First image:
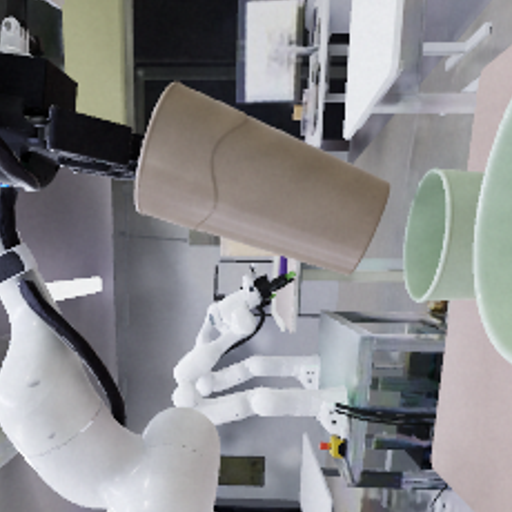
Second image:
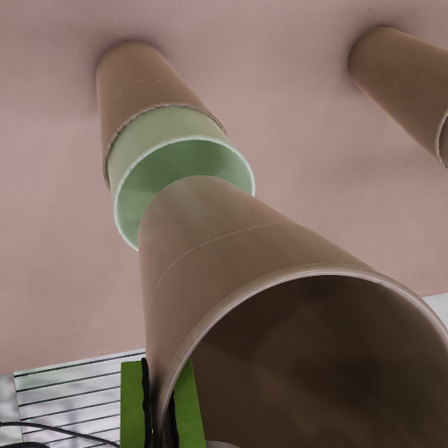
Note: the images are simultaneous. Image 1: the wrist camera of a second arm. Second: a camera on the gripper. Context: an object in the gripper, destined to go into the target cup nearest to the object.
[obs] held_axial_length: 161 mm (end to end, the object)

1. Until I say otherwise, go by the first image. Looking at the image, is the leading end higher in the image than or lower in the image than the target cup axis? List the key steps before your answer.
Leading end at (369, 230), target cup at (423, 237)
Gap along the axis ≈ 37.1 mm
Pushed straight in, it lands at (422, 231)
Its miss has a component of 6.1 px up in the image
Scale that way ≈ 1.51 px/mm
Offset = 6.1 / 1.51 = 4.0 mm
So: Higher
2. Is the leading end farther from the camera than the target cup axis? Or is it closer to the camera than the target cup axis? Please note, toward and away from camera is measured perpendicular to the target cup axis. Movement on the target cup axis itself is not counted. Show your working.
The first image: leading end at (369, 230), target cup at (423, 237)
The second image: leading end at (198, 235), target cup at (186, 201)
Let g be the gap along the axis, d the offset away from the first image's camera, and s the offset downward in the first image
s ≈ -4.1 mm
In the first image it looks 36.4 mm out along the axis: 0.96 g + 0.3 d = 36.4
In the second image it looks -1.2 mm across the axis (right is positive): -0.92 d - 0.39 s = -1.2
Solving: g = 37.0 mm, d = 3.0 mm
So: Farther
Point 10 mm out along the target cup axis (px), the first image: (408, 237)
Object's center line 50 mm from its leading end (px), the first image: (303, 205)
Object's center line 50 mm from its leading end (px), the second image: (220, 270)
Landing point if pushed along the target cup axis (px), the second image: (182, 196)
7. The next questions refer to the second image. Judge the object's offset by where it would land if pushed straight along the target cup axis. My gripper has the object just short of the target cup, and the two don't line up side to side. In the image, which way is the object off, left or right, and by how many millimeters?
Left, 1.2 mm
